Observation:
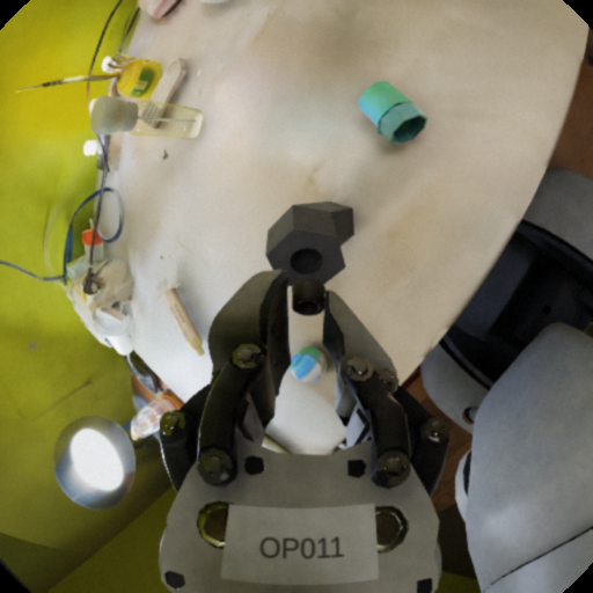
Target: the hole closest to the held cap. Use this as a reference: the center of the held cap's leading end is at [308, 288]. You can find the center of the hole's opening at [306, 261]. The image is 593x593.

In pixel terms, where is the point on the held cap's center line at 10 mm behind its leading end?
[308, 305]

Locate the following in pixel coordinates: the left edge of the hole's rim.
[290, 263]

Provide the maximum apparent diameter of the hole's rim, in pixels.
33

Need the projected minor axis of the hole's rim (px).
26

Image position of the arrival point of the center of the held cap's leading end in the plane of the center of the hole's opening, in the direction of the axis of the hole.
[306, 269]

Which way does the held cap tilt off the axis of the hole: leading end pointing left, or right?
right

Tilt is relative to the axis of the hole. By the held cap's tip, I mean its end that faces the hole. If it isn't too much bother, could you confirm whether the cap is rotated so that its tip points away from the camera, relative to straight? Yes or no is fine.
No

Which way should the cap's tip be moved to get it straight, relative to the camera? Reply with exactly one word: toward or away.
away

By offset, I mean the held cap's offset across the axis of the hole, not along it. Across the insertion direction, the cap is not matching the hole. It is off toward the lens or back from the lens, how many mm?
Back from the lens, 5.0 mm.

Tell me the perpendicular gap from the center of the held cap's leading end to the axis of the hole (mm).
5.0
